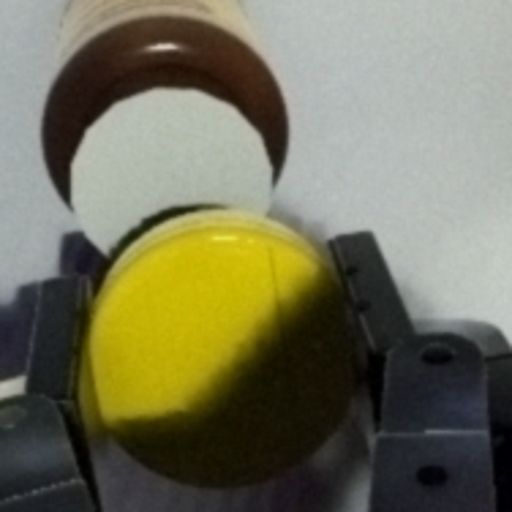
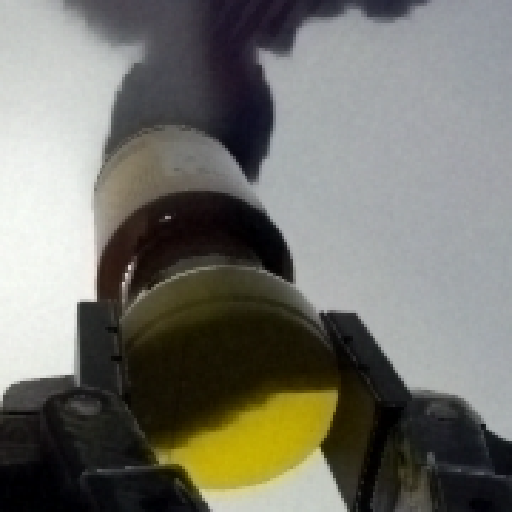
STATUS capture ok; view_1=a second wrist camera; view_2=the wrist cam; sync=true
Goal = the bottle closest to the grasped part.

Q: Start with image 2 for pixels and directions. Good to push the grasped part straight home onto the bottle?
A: Not yet. Swing the grasped part's back end 3° right and 11° to the near side, pivoting on its leading end. Move the grasped part 12.4 mm to the far side. Then push it straight on.
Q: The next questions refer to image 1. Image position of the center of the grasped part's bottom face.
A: (220, 334)
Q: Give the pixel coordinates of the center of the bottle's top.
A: (171, 186)
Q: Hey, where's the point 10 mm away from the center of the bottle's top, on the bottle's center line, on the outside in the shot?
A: (174, 207)
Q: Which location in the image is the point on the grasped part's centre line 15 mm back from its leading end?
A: (223, 365)
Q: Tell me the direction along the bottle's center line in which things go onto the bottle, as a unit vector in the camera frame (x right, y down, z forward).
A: [-0.10, -0.40, 0.91]
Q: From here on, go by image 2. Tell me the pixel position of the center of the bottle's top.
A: (209, 333)
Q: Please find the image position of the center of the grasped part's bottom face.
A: (218, 359)
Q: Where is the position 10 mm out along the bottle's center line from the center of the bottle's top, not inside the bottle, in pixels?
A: (215, 353)
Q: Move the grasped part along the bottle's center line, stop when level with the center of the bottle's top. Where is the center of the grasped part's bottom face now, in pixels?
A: (195, 283)
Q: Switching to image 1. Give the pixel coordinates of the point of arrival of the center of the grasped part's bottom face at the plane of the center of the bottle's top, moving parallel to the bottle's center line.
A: (205, 240)
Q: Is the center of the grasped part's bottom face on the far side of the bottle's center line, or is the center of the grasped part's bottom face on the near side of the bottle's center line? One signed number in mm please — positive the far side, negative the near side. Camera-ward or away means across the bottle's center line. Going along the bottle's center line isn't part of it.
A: 11.5
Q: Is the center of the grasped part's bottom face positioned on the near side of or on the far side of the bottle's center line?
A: Far side
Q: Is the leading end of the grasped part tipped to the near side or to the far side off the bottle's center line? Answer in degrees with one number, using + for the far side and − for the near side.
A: 12
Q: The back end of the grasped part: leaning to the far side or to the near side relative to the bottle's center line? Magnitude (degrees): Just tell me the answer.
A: Near side, 12°
